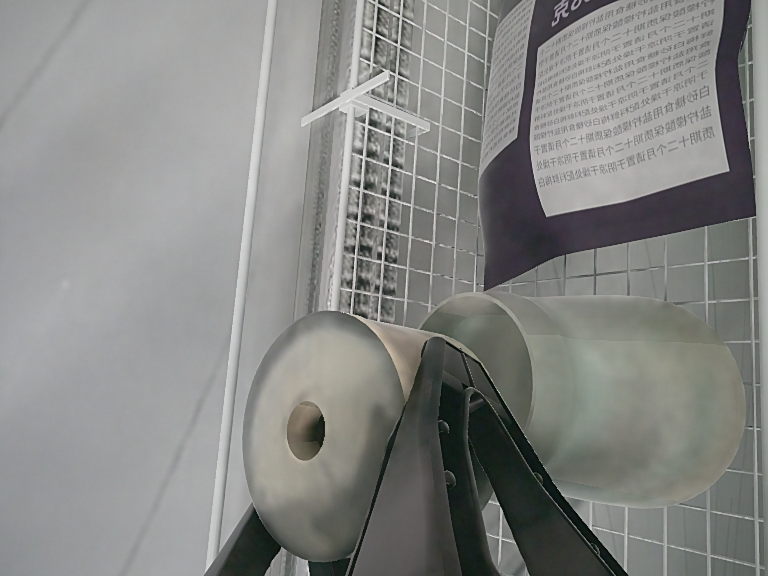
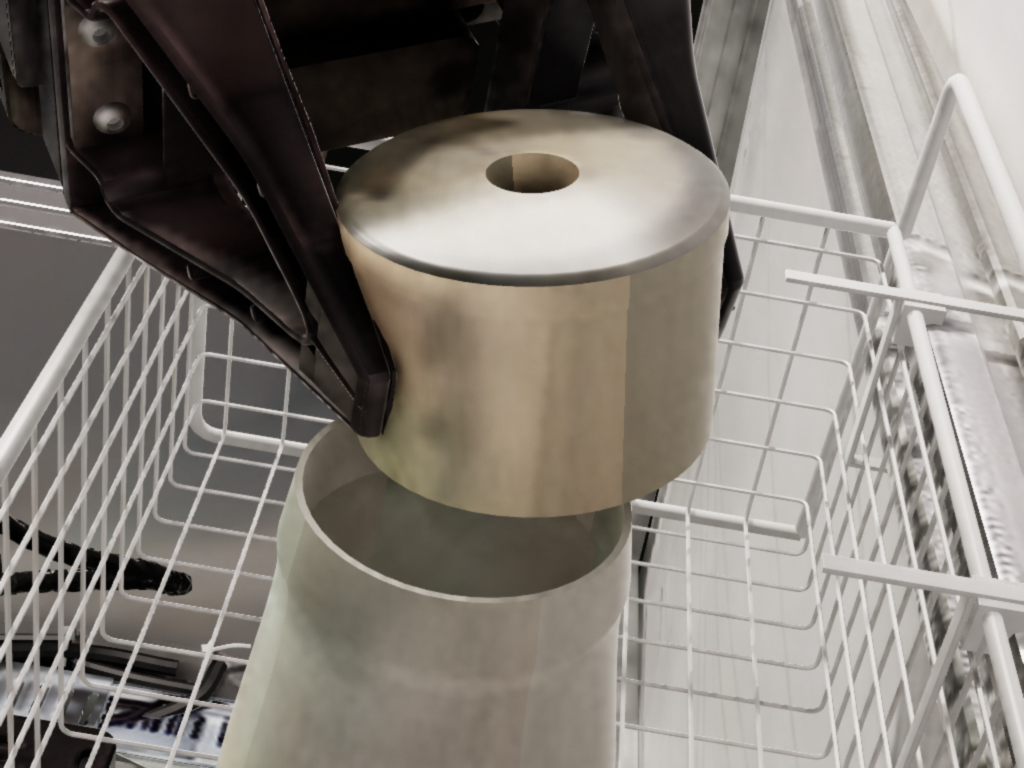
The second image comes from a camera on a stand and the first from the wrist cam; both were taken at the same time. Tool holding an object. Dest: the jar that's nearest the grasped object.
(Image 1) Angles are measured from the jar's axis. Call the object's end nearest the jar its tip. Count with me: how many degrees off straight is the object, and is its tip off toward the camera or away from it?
9.8 degrees, away from the camera.
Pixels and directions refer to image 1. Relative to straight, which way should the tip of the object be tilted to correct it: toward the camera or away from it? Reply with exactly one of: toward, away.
toward
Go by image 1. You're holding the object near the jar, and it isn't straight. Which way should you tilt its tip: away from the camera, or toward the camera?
toward
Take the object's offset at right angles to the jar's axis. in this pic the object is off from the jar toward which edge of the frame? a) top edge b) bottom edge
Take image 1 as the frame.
b
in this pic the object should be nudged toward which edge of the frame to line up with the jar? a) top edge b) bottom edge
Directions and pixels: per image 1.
a
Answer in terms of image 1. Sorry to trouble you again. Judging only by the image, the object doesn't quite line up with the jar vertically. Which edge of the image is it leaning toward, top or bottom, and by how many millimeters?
Bottom, 12 mm
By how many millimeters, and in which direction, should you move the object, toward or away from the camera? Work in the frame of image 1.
8 mm toward the camera
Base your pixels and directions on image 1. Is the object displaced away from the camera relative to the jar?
Yes
